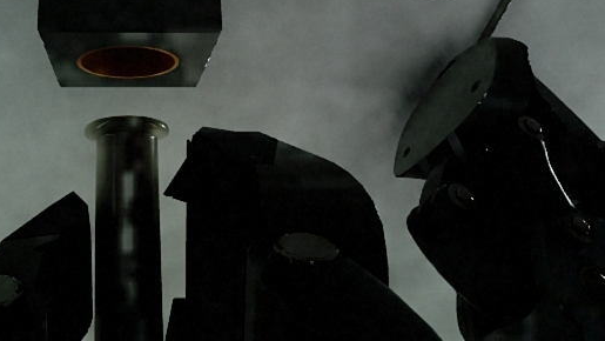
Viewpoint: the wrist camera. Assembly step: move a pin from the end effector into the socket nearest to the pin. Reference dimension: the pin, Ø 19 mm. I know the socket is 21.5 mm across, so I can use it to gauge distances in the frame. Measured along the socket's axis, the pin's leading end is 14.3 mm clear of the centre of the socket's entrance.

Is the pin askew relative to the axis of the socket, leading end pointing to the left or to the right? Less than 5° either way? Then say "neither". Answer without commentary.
neither
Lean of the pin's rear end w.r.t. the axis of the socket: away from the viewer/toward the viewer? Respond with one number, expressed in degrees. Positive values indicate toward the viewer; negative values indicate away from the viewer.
4
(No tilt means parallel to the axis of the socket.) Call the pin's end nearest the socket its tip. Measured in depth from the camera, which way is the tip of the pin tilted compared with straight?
Away from the camera
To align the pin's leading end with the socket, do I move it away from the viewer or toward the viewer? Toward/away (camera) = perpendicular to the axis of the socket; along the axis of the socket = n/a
toward
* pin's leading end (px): [126, 126]
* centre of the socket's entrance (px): [128, 63]
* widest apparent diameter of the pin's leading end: 85 px
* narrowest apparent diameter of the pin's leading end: 23 px
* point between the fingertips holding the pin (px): [128, 235]
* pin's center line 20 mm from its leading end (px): [127, 217]
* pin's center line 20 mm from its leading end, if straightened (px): [127, 217]
